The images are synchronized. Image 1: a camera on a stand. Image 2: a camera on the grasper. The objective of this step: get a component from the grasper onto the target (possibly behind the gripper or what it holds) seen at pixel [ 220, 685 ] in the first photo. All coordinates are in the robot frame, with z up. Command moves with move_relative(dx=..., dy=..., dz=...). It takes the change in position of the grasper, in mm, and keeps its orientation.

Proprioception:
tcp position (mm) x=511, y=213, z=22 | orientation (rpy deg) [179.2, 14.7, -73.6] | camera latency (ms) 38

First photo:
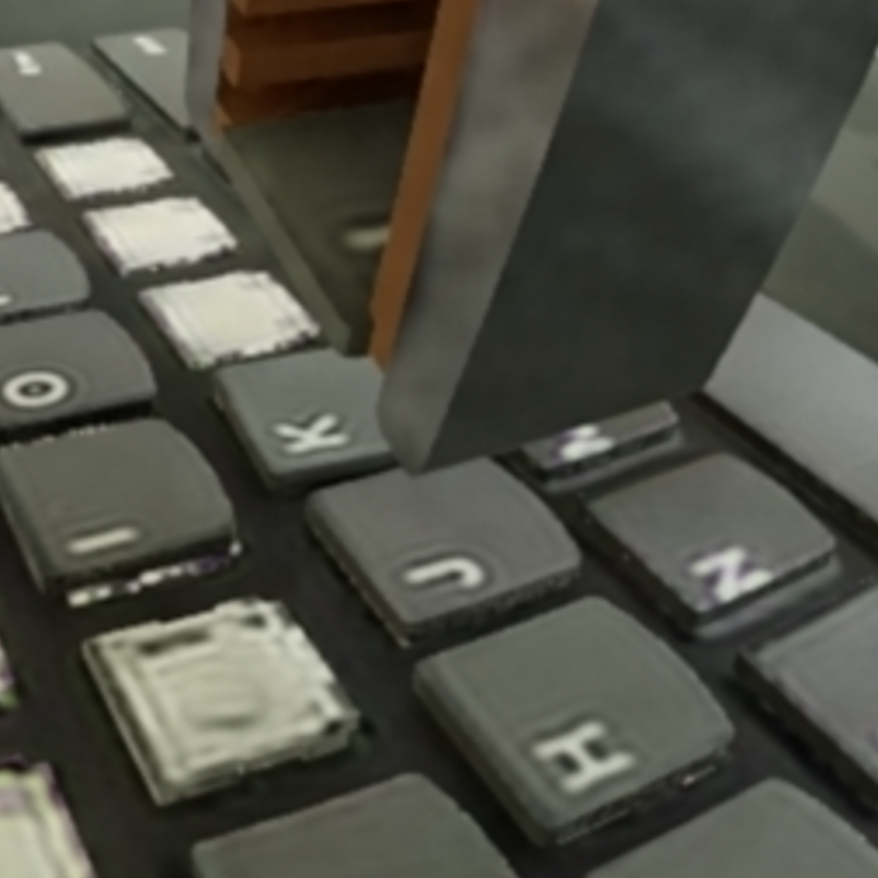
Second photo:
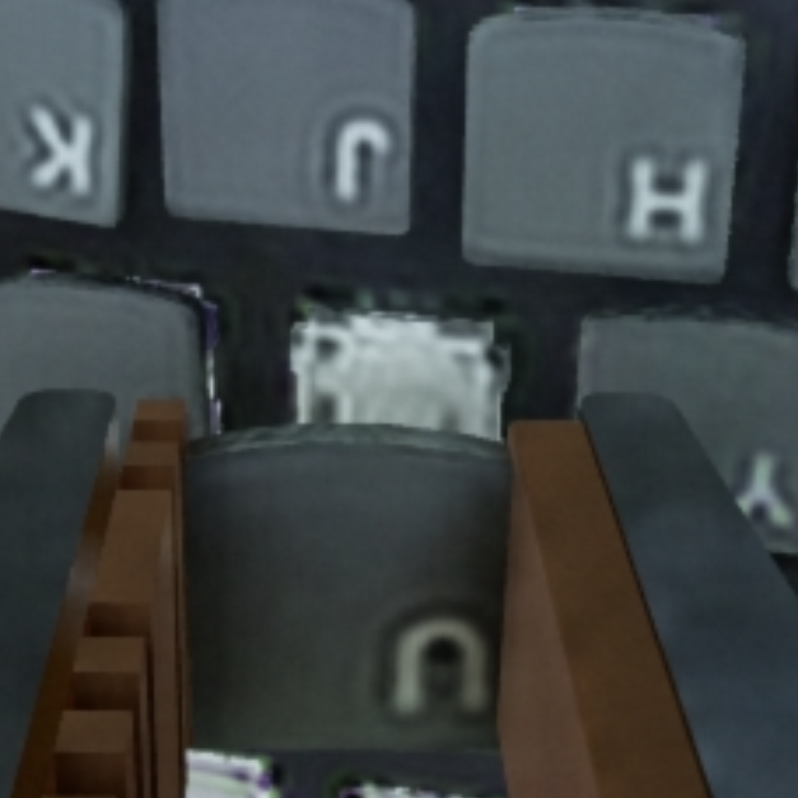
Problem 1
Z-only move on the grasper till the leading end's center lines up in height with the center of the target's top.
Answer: move_relative(dx=0, dy=0, dz=-33)

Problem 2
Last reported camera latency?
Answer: 38 ms

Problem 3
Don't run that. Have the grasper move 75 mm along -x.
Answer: move_relative(dx=-75, dy=0, dz=0)
